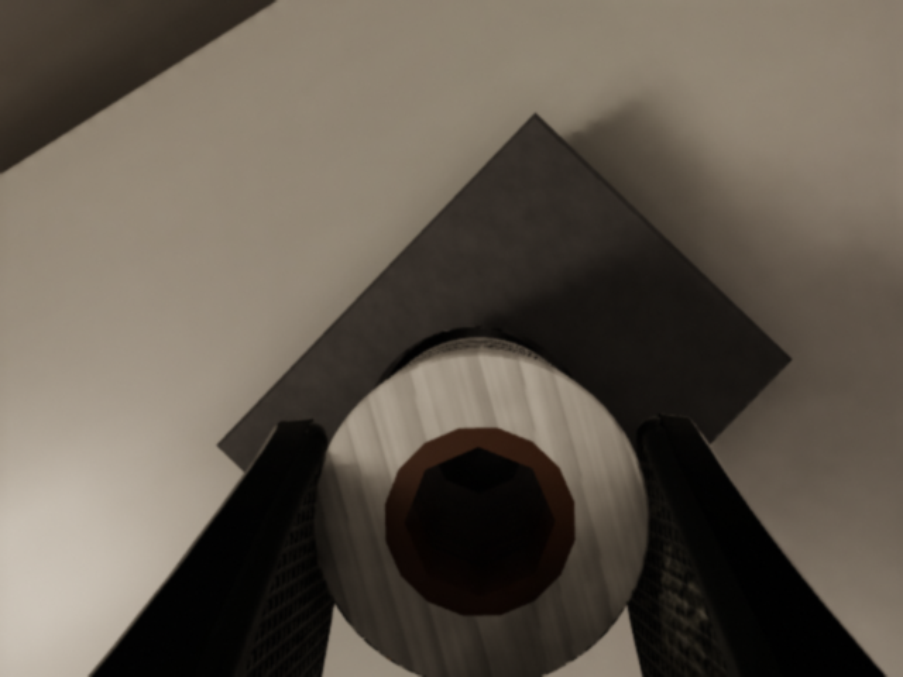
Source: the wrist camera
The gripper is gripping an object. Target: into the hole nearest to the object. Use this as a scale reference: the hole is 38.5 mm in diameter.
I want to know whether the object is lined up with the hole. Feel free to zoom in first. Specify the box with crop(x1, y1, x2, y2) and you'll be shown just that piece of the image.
crop(220, 150, 670, 600)
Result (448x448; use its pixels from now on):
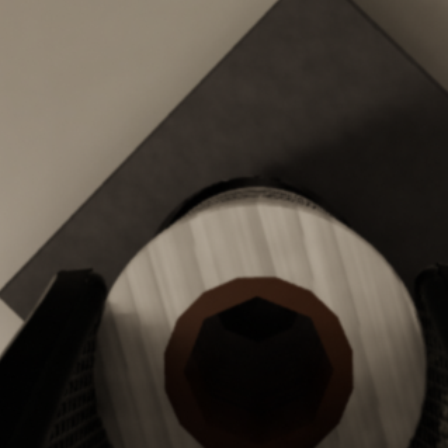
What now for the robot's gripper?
It's lined up and straight, so slide it straight in.
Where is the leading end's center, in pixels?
[257, 294]
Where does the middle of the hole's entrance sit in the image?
[255, 292]
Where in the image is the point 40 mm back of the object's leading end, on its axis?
[258, 356]
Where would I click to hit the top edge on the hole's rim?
[255, 176]
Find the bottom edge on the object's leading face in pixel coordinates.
[257, 401]
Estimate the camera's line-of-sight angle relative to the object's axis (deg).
10 deg
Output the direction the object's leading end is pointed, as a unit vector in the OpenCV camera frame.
[0.03, -0.03, 1.00]
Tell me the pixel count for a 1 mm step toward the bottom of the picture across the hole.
6.0
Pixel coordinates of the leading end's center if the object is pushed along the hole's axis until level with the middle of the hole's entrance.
[256, 289]
